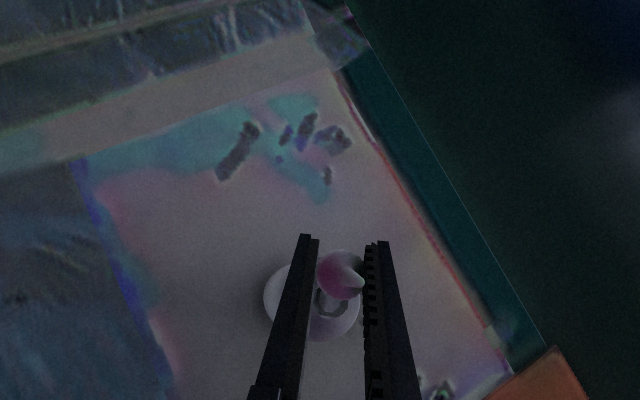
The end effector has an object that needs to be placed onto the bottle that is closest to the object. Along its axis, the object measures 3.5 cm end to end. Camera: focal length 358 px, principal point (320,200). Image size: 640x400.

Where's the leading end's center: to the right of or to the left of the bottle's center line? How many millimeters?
right, 1.5 mm
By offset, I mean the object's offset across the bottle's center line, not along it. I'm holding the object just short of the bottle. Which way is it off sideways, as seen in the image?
Right.
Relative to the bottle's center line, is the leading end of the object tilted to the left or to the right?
right
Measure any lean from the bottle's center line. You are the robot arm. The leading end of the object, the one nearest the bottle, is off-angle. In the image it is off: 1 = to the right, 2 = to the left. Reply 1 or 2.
1
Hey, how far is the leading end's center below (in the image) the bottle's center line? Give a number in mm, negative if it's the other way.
-8.9
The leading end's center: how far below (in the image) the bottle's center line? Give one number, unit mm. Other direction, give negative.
-8.9
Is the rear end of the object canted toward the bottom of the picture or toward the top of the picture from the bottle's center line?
down
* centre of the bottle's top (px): (332,299)
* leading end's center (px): (338,272)
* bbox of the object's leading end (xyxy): [315, 249, 361, 297]
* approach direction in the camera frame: [-0.18, 0.26, 0.95]
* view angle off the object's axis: 9 degrees
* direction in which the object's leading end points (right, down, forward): [-0.10, 0.14, 0.99]
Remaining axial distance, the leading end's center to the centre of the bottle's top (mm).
Can't tell exactly when looking along the axis: about 0 to 6 mm. A side view would help.
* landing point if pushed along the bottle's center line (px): (336,273)
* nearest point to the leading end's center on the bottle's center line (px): (334,299)
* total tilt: 9 degrees
